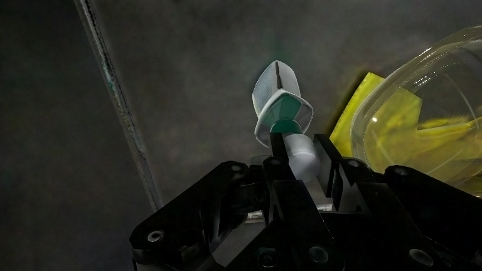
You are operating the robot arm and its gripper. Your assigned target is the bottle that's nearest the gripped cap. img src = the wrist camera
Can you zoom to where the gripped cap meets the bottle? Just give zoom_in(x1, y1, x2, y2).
zoom_in(230, 100, 330, 200)
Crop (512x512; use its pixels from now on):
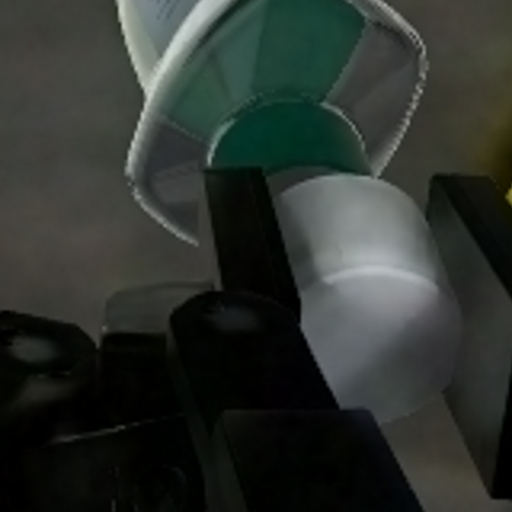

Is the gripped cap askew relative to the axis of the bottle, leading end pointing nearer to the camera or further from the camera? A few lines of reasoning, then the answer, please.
If it were straight, the gripped cap would be seen about 32° from end-on
It's seen about 37° from end-on
Its rear end leans 37 - 32 = 5° further from the camera, so its leading end points nearer to the camera
Final answer: Nearer

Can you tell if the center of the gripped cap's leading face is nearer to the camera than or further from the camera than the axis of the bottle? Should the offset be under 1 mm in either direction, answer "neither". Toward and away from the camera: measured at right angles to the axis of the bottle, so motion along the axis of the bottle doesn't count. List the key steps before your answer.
Leading end at (334, 253), bottle at (304, 233)
Gap along the axis ≈ 1.0 mm
Pushed straight on, it lands at (333, 249)
Its miss has a component of 22.5 px further from the camera
Scale that way ≈ 7.06 px/mm
Offset = 22.5 / 7.06 = 3.2 mm
Final answer: Further

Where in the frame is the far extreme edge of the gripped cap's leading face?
(354, 323)

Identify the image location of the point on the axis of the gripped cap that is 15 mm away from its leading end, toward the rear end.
(357, 332)

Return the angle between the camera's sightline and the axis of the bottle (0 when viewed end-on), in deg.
31 deg

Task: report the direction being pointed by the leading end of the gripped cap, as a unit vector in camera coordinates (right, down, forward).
[0.00, -0.54, 0.84]

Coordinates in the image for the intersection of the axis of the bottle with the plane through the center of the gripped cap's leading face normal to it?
(305, 237)

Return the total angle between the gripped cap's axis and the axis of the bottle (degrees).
5 deg
